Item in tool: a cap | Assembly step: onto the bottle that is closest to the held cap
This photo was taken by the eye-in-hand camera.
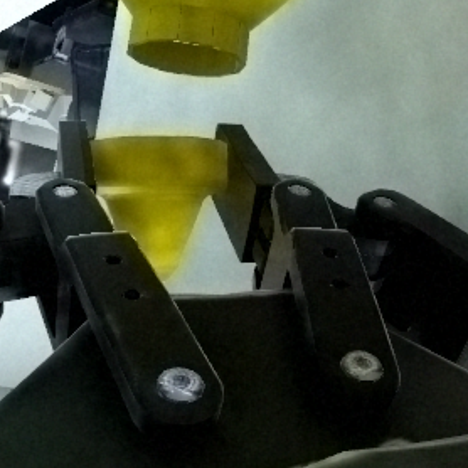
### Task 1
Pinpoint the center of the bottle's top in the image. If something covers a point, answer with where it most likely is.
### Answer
(185,59)
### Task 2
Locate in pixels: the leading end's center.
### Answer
(154,146)
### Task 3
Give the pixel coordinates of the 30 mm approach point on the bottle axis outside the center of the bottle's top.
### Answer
(169,170)
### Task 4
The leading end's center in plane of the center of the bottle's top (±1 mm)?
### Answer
no
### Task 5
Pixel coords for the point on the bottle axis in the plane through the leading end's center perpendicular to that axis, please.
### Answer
(173,147)
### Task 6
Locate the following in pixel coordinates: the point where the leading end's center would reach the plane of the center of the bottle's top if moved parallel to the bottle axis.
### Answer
(167,59)
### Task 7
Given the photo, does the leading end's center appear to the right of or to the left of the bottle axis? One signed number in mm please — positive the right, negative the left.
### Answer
-4.9
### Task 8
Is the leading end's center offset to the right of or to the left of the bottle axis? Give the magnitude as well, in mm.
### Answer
4.9 mm left
